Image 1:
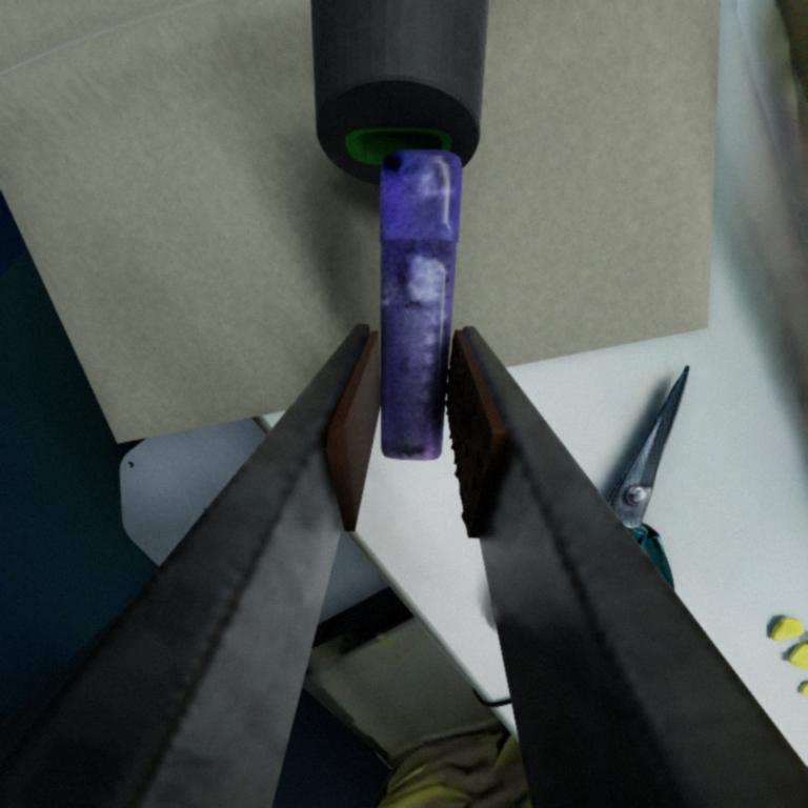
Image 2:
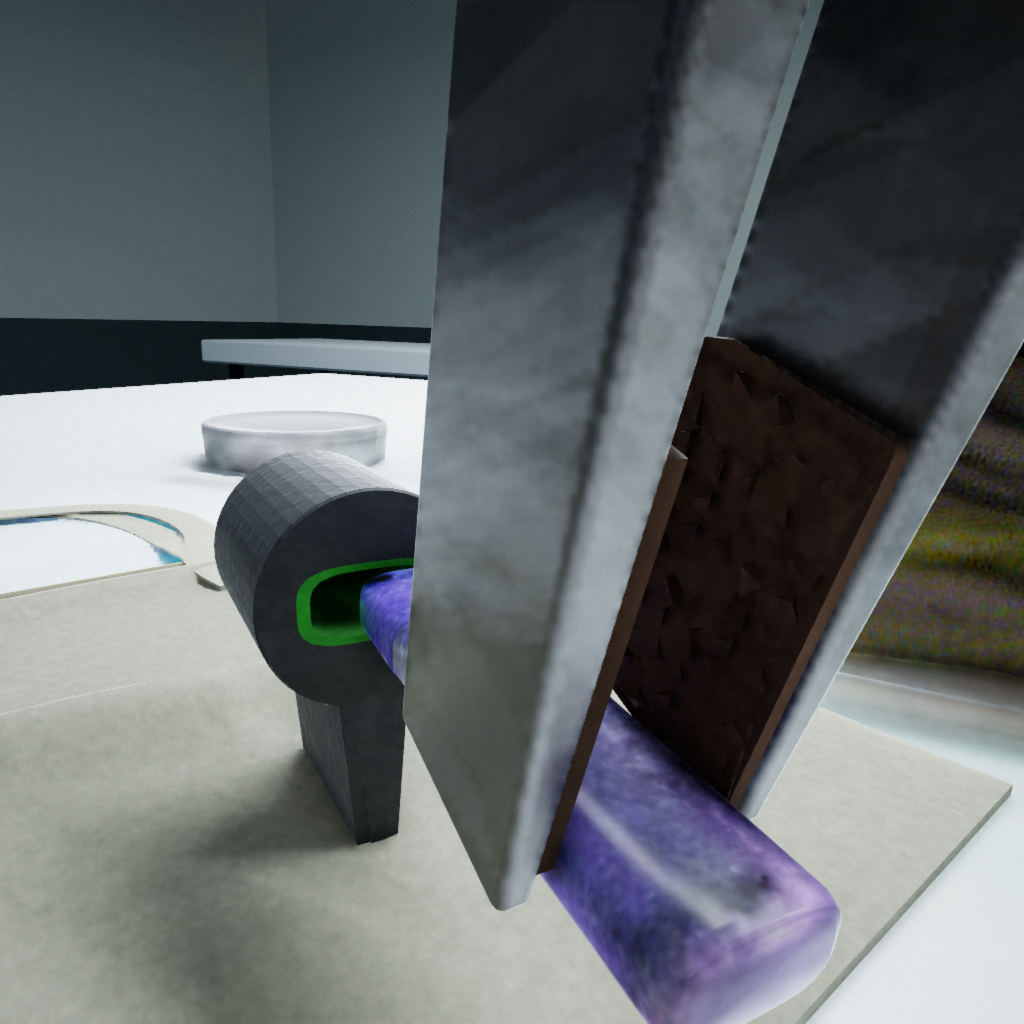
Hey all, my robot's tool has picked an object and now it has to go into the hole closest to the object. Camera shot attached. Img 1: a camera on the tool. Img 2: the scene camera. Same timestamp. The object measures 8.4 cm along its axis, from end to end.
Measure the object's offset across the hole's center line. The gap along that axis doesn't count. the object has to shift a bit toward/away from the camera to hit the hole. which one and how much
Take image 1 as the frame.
away, 2 mm
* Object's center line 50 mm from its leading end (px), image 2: (560, 756)
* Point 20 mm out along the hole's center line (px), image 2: (415, 643)
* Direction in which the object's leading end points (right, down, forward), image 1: [0.02, -0.95, -0.32]
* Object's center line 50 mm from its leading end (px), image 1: (414, 356)
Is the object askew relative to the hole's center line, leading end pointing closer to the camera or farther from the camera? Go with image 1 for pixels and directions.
Closer
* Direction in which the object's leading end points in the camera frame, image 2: [-0.47, -0.31, 0.83]
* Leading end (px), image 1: (421, 158)
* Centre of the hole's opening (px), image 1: (398, 148)
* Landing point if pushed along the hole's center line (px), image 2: (405, 587)
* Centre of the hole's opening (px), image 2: (372, 601)
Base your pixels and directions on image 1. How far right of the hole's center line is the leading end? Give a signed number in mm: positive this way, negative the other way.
6
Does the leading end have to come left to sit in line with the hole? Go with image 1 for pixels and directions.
Yes
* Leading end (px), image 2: (411, 592)
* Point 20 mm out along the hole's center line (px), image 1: (397, 235)
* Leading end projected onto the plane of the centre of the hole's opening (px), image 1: (422, 143)
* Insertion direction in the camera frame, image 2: [-0.48, -0.22, 0.85]
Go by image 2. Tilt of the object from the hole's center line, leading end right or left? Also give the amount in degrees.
0 degrees
